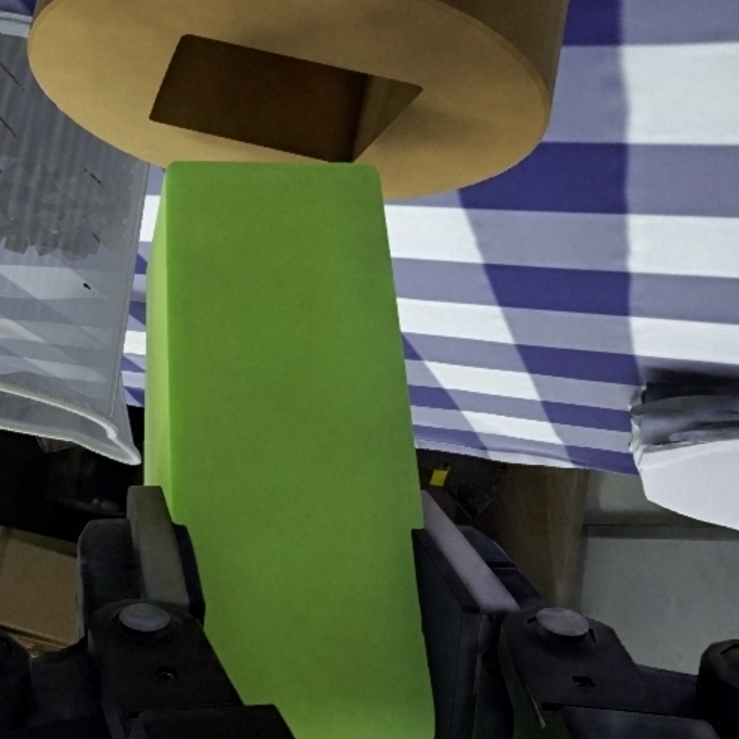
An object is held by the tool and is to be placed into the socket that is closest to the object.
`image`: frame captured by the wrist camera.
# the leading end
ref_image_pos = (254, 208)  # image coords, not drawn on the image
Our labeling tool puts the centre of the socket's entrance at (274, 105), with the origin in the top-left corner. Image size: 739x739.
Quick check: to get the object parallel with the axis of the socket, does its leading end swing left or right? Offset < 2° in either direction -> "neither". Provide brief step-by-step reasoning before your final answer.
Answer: Leading end at (254, 208)
50 mm back along its center line: (274, 505)
If it were straight, that would be at (192, 513)
The difference has a component of 76.5 px right
At about 6.87 px/mm, that's 76.5 / 6.87 = 11.1 mm
Its back end leans asin(11.1 / 50) = 13° that way, so its leading end points left
So: Right

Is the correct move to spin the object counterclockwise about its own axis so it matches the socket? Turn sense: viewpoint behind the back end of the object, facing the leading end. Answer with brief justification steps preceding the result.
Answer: Across its leading end, its midline runs from (159, 206) to (350, 210)
Matched to the socket, that would run from (160, 203) to (348, 213)
So it's rolled about 3° counterclockwise
So: No

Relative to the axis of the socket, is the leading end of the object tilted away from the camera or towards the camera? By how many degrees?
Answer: Away, 13°

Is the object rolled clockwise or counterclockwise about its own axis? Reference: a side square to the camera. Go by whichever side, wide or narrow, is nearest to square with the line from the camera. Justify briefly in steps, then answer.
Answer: Across its leading end, its midline runs from (159, 206) to (350, 210)
Square to the camera, that would run from (159, 217) to (353, 199)
So it's rolled about 12° clockwise
So: Clockwise

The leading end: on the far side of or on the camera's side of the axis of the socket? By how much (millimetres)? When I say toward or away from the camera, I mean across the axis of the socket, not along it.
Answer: Far side, 0.5 mm

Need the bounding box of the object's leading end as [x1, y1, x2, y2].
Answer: [149, 152, 375, 256]

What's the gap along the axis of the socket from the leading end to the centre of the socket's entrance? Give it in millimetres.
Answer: 17.8 mm
